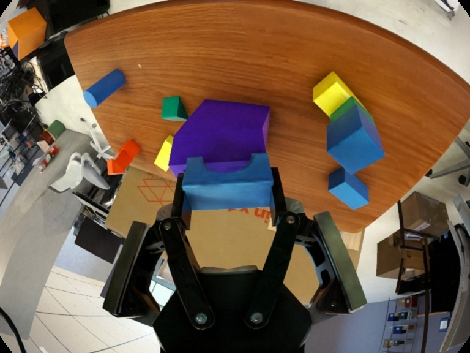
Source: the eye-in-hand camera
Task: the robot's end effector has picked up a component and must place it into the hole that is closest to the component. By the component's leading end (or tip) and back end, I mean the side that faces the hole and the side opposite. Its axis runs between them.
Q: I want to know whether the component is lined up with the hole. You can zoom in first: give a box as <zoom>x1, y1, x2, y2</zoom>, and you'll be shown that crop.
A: <zoom>150, 50, 330, 230</zoom>
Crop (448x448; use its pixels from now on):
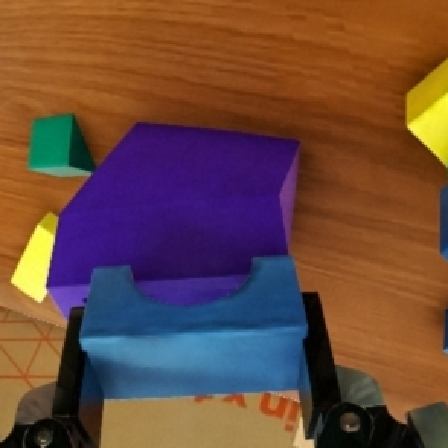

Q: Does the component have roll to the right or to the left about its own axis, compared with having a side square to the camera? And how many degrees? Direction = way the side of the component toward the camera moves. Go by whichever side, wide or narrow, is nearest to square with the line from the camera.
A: Left, 5°

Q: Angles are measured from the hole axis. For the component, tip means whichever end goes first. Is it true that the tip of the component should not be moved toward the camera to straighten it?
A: No

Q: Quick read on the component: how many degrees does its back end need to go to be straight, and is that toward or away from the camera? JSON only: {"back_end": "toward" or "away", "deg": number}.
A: {"back_end": "away", "deg": 13}

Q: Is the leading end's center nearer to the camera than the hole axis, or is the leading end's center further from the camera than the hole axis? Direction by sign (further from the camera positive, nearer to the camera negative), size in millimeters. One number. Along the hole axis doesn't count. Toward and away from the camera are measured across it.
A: -28.9

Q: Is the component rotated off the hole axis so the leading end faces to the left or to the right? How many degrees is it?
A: Right, 1°

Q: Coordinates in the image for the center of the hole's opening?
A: (171, 314)

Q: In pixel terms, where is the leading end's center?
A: (195, 294)

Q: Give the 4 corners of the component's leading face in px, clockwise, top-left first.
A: (93, 266), (293, 253), (288, 319), (112, 329)

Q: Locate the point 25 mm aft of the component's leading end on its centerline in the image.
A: (195, 356)

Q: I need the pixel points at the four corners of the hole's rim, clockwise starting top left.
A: (81, 298), (253, 286), (253, 328), (103, 337)

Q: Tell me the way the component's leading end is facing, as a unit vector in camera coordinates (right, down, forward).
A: [-0.02, -0.73, 0.68]

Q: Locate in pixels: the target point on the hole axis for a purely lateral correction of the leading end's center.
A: (171, 337)

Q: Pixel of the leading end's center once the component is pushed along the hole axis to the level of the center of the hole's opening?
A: (195, 269)

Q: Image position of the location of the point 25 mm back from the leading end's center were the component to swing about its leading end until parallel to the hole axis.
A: (197, 366)
